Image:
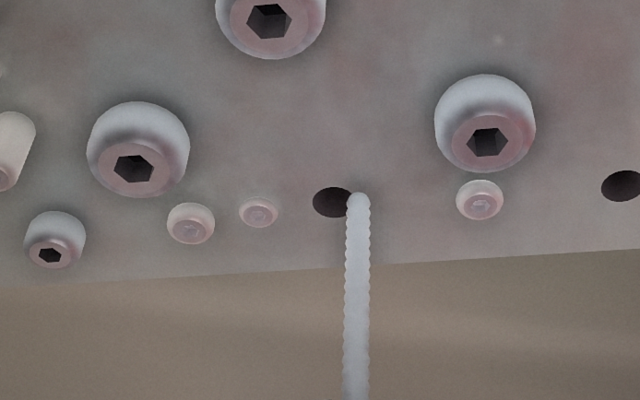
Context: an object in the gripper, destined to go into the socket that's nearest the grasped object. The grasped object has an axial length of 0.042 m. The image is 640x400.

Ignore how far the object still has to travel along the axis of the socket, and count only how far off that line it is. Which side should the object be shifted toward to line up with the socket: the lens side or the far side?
the far side

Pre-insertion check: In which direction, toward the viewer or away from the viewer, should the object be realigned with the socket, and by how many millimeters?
Away from the viewer, 2.4 mm

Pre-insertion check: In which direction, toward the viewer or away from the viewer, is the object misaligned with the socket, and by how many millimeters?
Toward the viewer, 2.4 mm

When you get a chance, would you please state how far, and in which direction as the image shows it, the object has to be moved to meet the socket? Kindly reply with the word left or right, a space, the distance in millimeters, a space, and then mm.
left 3.4 mm

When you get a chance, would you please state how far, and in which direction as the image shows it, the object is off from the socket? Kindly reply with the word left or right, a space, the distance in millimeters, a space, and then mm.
right 3.4 mm

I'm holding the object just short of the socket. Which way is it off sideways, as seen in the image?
Right.
